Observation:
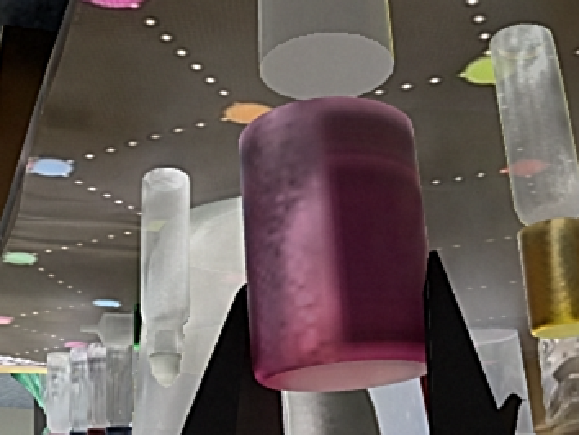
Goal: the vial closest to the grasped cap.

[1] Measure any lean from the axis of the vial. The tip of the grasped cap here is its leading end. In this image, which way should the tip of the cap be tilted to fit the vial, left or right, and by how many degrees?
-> Right, 2 degrees

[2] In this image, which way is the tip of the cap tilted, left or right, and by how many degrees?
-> Left, 2 degrees

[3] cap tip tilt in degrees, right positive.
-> -2

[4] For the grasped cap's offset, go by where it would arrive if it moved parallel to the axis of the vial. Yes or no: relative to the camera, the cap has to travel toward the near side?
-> Yes
